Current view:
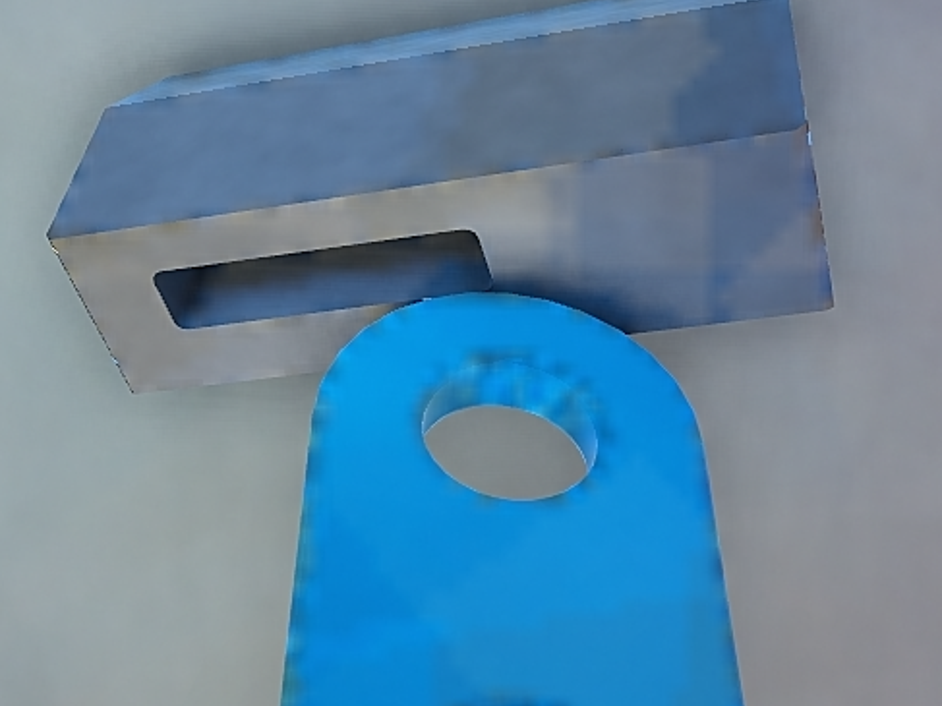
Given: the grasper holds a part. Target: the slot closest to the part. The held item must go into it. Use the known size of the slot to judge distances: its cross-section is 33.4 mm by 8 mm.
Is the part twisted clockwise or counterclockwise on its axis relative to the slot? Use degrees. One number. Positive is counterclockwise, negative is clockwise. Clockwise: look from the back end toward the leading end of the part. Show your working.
Across its leading end, its midline runs from [432, 307] to [573, 319]
Matched to the slot, that would run from [434, 326] to [573, 300]
So it's rolled about 21° clockwise
Answer: -21
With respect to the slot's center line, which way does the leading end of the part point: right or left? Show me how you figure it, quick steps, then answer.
Leading end at [503, 313]
30 mm back along its center line: [509, 570]
If it were straight, that would be at [477, 568]
The difference has a component of 31.4 px right
At about 12.29 px/mm, that's 31.4 / 12.29 = 2.6 mm
Its back end leans asin(2.6 / 30) = 5° that way, so its leading end points left
Answer: Left
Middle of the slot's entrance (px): [320, 281]
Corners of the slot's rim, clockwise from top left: [148, 273], [475, 227], [495, 289], [178, 330]
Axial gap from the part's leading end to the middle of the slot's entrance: 2.0 mm
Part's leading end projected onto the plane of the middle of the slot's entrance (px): [504, 299]
